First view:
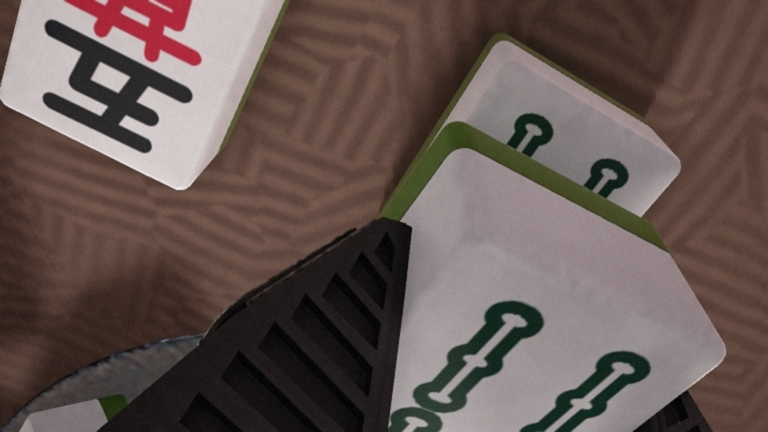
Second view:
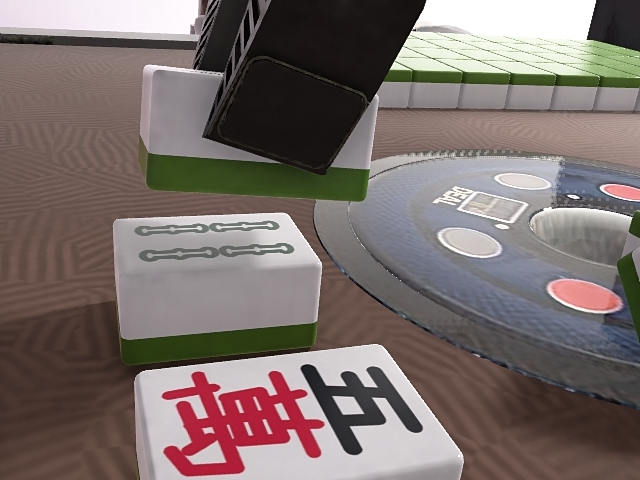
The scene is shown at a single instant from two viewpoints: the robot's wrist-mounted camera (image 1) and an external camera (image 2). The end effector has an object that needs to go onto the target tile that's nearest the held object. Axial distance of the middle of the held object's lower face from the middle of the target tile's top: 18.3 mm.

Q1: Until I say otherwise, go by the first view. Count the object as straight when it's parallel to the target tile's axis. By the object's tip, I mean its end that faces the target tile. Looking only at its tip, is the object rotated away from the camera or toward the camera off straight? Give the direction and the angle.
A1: Toward the camera, 9°
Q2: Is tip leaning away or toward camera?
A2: toward
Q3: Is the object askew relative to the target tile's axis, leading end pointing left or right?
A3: Left
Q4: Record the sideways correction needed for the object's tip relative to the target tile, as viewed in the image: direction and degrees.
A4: Right, 4°
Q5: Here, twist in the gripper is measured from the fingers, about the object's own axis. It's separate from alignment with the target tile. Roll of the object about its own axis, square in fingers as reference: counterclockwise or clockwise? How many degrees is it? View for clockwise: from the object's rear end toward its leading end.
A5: 0 deg
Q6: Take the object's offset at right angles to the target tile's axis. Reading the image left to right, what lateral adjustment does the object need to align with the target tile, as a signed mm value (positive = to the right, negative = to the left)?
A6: +10.3 mm
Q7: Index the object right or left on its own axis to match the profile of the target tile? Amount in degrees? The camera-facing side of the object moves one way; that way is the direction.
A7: Left, 1 deg
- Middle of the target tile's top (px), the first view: (513, 229)
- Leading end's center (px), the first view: (457, 290)
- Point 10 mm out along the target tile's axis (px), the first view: (520, 258)
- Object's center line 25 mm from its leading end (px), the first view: (480, 428)
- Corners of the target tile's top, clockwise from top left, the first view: (509, 56), (690, 166), (517, 364), (359, 283)
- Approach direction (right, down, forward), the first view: [0.08, -0.45, 0.89]
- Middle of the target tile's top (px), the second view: (214, 239)
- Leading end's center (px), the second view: (246, 182)
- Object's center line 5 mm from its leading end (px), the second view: (248, 162)
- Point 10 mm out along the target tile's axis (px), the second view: (215, 203)
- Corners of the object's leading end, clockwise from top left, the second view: (137, 163), (322, 176), (368, 204), (146, 191)
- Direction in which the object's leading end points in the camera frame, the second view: [-0.11, 0.96, 0.24]
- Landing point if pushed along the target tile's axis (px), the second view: (244, 251)
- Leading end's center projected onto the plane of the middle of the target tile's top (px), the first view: (455, 233)
